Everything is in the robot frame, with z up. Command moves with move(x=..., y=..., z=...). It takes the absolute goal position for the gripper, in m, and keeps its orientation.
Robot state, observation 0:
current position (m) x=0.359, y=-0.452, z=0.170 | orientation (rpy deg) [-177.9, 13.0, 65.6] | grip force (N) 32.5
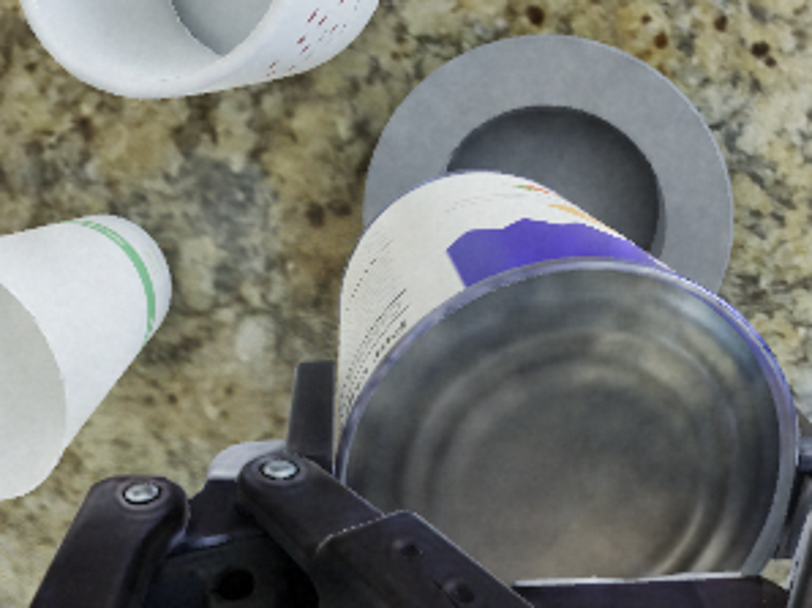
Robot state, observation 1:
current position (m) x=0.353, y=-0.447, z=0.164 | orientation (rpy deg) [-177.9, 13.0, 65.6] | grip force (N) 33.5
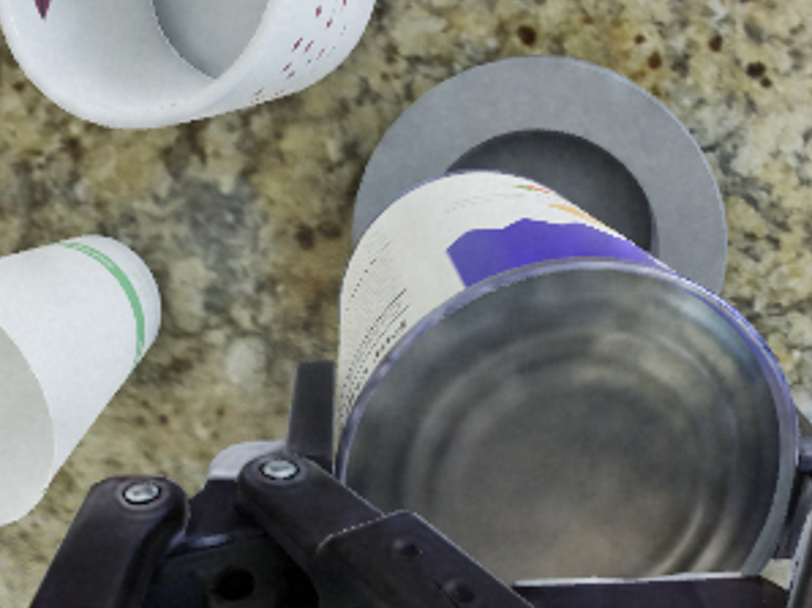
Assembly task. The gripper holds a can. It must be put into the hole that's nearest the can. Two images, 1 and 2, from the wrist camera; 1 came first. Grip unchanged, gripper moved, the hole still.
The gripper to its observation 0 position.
move(x=0.359, y=-0.452, z=0.170)
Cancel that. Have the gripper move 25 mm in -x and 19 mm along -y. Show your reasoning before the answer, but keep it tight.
Now at x=0.353, y=-0.447, z=0.164
Move by x=-0.025, y=-0.019, z=0.000
x: 0.353 - 0.025 = 0.328
y: -0.447 - 0.019 = -0.466
z: 0.164 + 0.000 = 0.164
So: move(x=0.328, y=-0.466, z=0.164)
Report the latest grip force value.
33.5 N
